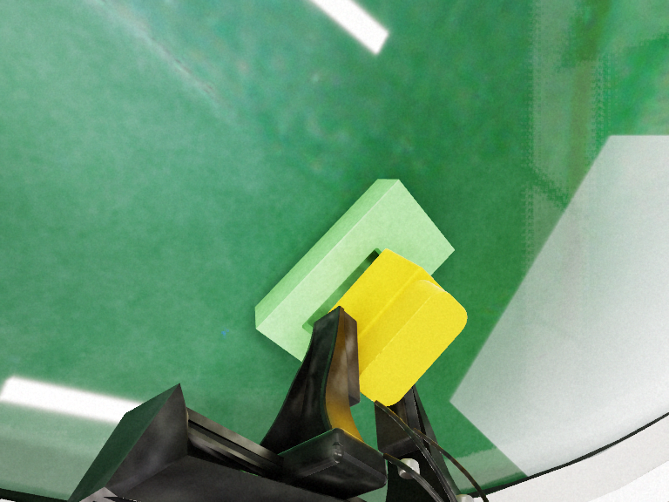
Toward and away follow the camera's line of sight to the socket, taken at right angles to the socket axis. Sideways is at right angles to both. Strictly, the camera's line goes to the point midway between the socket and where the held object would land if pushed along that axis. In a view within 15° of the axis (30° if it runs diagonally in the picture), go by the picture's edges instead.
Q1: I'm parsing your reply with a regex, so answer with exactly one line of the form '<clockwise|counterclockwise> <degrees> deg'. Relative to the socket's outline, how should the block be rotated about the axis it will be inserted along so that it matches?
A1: clockwise 2 deg
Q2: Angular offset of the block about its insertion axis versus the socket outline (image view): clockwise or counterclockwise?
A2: counterclockwise
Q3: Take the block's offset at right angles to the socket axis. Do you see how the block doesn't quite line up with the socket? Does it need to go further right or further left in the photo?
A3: It needs to go further left.
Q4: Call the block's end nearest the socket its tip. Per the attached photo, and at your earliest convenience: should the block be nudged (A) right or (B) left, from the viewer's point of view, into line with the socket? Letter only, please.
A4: B
